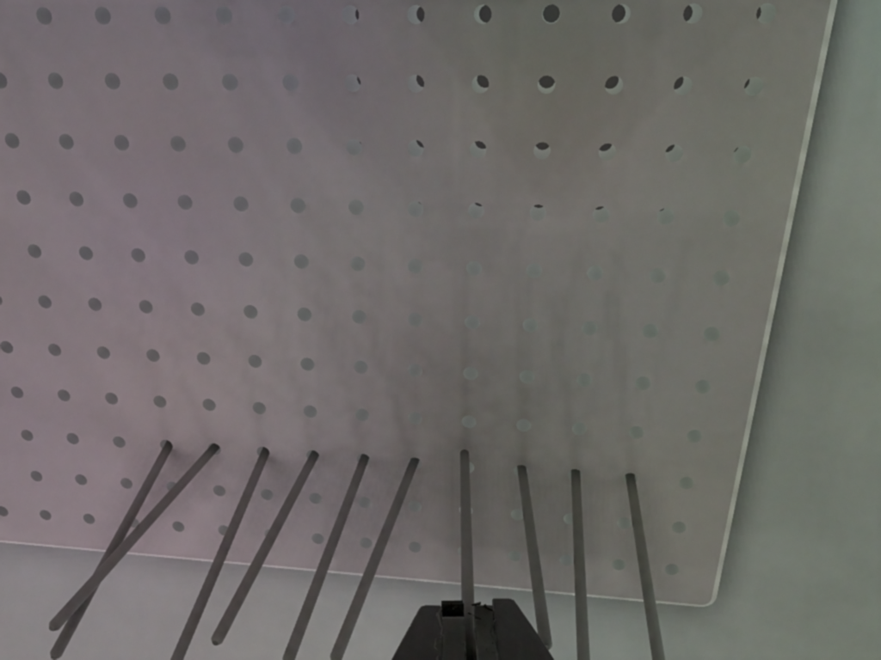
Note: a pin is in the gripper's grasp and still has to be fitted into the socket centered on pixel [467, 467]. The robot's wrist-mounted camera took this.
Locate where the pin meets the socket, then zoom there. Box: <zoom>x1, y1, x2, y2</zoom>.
<zoom>380, 410, 540, 570</zoom>
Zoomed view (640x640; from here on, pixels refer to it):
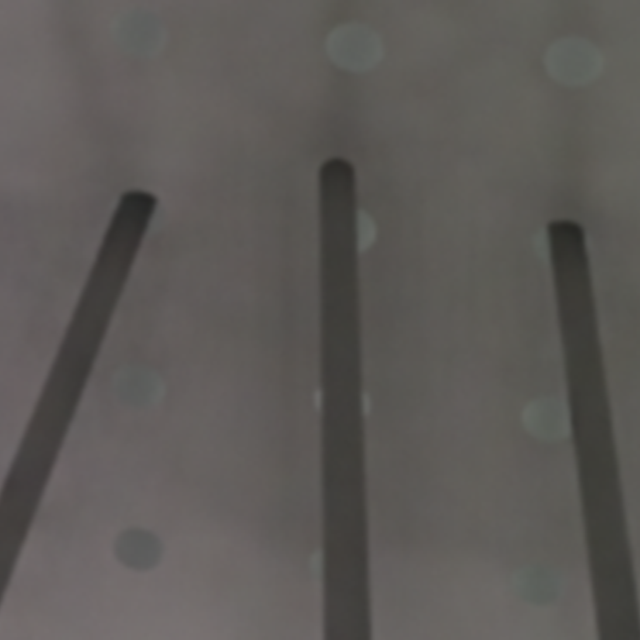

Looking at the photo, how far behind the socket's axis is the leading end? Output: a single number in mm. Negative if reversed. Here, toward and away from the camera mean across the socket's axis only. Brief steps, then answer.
Leading end at (336, 168), socket at (348, 229)
Gap along the axis ≈ 0.8 mm
Pushed straight in, it lands at (338, 159)
Its miss has a component of 66.9 px toward the viewer
Scale that way ≈ 18.29 px/mm
Offset = 66.9 / 18.29 = 3.7 mm
So: -3.7

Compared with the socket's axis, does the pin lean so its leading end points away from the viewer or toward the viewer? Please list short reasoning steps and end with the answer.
If it were straight, the pin would be seen about 33° from end-on
It's seen about 28° from end-on
Its tail end leans 33 - 28 = 5° toward the viewer, so its leading end points away from the viewer
So: Away

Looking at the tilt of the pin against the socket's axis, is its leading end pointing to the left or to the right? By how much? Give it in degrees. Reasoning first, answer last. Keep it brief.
Leading end at (336, 168)
30 mm back along its center line: (345, 552)
If it were straight, that would be at (249, 603)
The difference has a component of 84.6 px to the right
At about 27.3 px/mm, that's 84.6 / 27.3 = 3.1 mm
Its tail end leans asin(3.1 / 30) = 6° that way, so its leading end points to the left
So: Left, 6°

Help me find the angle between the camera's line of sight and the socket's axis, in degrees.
34°
